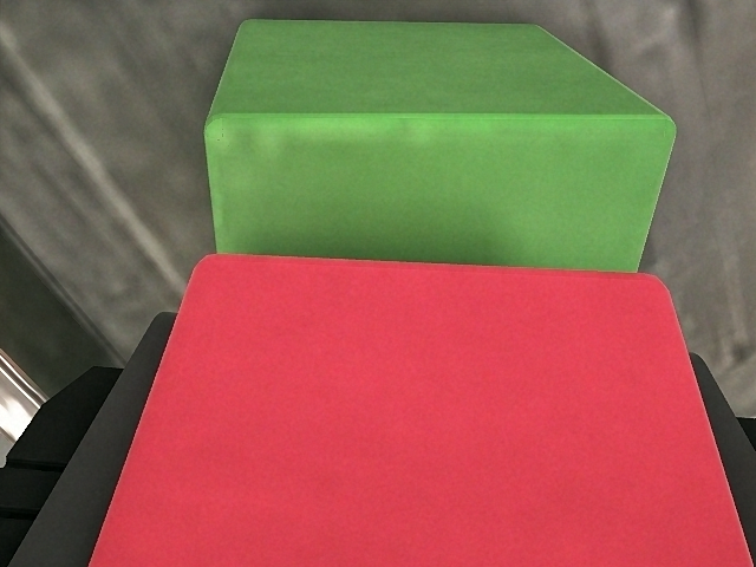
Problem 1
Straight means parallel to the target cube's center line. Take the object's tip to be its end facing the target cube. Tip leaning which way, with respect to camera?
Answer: Toward the camera.
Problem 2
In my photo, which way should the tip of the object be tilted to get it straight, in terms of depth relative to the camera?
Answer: Away from the camera
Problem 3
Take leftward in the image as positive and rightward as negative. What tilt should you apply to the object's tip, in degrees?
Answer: 13°
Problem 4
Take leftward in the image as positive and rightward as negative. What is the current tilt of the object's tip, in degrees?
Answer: -13°
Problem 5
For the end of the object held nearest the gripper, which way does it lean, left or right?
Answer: left
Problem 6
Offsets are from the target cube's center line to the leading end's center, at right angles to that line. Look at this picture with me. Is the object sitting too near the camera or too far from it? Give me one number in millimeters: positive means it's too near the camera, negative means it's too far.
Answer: +6.4 mm
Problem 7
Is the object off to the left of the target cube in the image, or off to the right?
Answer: It's off to the left.
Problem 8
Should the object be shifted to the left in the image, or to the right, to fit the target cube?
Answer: It should be shifted to the right.
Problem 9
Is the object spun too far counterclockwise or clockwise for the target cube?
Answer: Counterclockwise
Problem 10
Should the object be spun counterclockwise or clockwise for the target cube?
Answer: Clockwise
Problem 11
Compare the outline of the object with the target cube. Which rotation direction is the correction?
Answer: Clockwise
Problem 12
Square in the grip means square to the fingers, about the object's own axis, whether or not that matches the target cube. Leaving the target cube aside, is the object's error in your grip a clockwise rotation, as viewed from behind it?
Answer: No
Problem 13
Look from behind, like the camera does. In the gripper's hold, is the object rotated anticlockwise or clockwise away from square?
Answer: It's rotated anticlockwise by 2 degrees.
